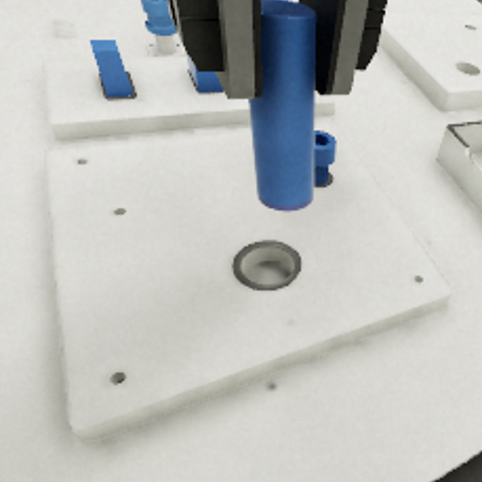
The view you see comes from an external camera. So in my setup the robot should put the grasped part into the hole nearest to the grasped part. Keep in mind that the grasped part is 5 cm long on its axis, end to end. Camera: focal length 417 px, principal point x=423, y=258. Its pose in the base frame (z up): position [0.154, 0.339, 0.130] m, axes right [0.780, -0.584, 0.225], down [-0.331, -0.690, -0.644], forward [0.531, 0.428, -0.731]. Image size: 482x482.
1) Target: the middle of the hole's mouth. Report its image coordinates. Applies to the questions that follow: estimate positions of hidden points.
x=268, y=264
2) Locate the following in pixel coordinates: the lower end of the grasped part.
x=286, y=196
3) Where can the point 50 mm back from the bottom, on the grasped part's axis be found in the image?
x=281, y=8
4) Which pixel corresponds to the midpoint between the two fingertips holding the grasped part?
x=280, y=48
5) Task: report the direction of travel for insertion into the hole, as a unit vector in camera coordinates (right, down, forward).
[-0.22, 0.64, 0.73]
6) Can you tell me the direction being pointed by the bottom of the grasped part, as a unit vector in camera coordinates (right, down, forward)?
[-0.19, 0.74, 0.64]
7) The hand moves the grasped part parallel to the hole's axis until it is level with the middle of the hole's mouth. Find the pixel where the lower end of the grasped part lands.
x=287, y=252
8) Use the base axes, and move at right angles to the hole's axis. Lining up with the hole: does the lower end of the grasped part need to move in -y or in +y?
-y
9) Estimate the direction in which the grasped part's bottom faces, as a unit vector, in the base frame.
[-0.05, -0.13, -0.99]
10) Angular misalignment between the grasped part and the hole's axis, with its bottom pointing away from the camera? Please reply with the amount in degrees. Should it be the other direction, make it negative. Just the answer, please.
-8.0
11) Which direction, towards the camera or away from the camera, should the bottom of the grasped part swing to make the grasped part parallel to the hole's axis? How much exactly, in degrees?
Away, 8.0°
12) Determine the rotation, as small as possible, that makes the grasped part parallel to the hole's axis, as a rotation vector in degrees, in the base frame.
[7, -3, 0]
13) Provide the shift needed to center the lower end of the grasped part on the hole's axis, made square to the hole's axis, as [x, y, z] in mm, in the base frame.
[-7.7, -2.1, 0.0]
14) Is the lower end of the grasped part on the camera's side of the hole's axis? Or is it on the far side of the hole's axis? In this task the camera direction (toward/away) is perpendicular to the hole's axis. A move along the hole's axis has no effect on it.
Far side
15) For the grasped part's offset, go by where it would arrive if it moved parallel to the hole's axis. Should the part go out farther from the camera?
No
